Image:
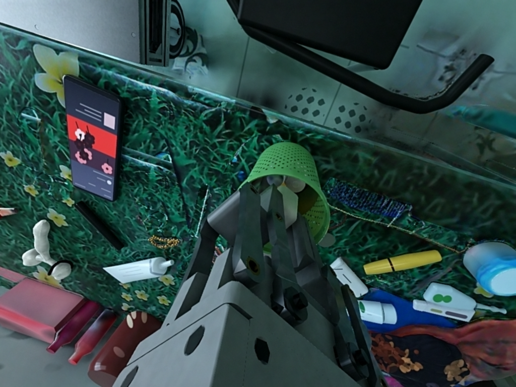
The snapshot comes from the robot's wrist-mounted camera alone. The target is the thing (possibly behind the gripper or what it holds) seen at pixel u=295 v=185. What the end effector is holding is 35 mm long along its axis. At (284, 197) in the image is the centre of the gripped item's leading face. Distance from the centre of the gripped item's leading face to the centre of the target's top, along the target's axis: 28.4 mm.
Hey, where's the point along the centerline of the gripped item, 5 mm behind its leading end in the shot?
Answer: (283, 200)
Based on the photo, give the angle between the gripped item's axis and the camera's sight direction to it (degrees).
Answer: 30
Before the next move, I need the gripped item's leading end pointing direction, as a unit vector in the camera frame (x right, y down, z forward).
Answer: [0.19, -0.47, 0.86]
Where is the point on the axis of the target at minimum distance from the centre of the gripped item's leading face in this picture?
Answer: (295, 199)
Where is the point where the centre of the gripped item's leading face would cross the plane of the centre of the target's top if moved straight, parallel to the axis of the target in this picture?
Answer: (285, 184)
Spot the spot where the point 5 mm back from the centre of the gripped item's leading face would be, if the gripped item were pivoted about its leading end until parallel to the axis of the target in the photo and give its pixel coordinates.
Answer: (283, 200)
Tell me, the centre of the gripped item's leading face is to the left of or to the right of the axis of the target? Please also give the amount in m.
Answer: 0.0100 m left
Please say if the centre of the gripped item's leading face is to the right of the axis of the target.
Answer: no
